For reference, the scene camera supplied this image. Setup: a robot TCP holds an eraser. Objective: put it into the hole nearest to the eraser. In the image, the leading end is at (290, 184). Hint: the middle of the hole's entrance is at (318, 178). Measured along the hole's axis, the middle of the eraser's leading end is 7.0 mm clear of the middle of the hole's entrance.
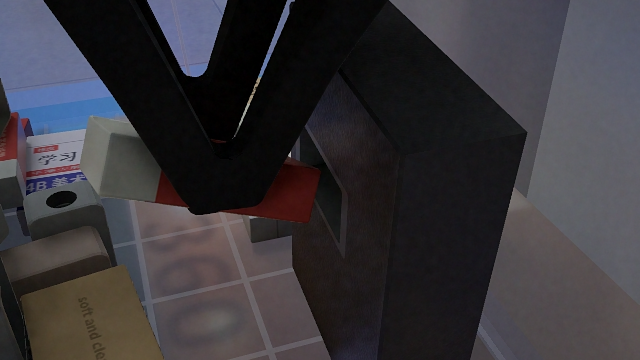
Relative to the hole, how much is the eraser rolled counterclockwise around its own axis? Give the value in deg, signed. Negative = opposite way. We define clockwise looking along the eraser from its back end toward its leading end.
24

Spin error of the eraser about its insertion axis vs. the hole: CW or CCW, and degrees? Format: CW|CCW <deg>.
CCW 24

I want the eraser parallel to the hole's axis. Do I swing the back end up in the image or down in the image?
Down

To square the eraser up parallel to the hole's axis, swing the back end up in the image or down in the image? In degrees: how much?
Down, 18°

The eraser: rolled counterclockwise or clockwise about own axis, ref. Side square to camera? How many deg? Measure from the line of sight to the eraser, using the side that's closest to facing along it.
Clockwise, 8°

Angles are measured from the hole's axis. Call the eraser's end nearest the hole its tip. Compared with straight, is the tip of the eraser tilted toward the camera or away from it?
The tip is tilted 15° away from the camera.

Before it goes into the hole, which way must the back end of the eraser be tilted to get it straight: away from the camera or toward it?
The back end must be tilted 15° away from the camera.

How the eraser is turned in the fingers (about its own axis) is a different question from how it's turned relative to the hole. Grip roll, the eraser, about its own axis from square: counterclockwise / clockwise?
Counterclockwise

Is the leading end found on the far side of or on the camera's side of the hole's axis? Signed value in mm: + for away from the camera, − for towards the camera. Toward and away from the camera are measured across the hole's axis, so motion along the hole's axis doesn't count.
0
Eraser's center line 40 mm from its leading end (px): (113, 155)
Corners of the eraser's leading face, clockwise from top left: (273, 149), (322, 169), (310, 224), (262, 196)
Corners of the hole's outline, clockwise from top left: (299, 117), (342, 191), (339, 245), (299, 167)
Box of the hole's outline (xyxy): [299, 117, 342, 245]
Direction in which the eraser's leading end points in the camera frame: [0.86, 0.15, 0.48]
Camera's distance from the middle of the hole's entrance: 15.2 cm
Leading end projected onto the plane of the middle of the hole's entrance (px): (319, 178)
